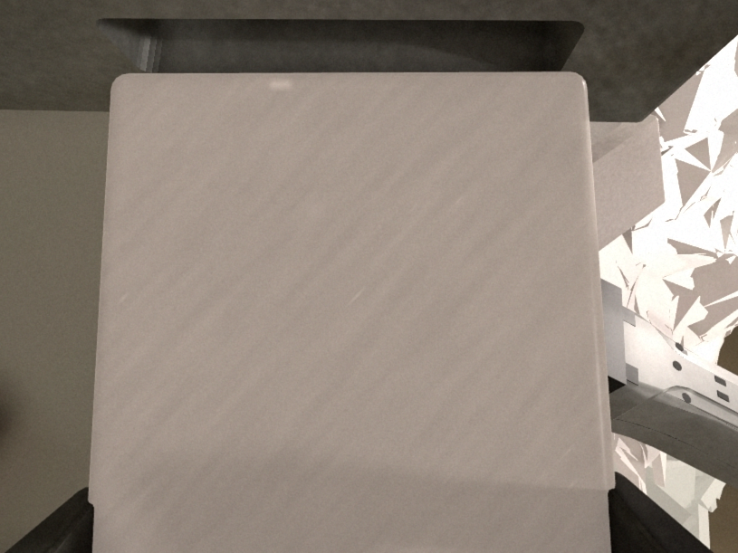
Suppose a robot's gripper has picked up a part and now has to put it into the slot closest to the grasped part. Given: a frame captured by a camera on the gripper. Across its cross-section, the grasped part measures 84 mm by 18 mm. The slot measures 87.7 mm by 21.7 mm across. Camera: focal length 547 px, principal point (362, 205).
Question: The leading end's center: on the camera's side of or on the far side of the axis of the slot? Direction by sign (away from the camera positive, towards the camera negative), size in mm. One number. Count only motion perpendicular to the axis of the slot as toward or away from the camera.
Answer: -0.3
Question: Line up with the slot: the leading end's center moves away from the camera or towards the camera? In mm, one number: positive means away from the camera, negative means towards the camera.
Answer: 0.3
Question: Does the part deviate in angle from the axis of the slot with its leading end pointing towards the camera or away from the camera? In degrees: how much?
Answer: towards, 5°
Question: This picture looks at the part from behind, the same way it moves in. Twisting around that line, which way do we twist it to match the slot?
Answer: Counterclockwise.
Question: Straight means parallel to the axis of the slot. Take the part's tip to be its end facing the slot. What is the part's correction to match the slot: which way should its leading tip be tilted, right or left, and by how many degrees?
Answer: Right, 4 degrees
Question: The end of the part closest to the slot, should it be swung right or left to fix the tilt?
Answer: It should be swung right.
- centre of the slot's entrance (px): (336, 50)
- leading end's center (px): (350, 85)
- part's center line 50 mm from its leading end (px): (353, 357)
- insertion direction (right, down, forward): [0.05, -0.97, 0.22]
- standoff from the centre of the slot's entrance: 7.2 mm
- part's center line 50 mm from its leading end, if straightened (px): (333, 359)
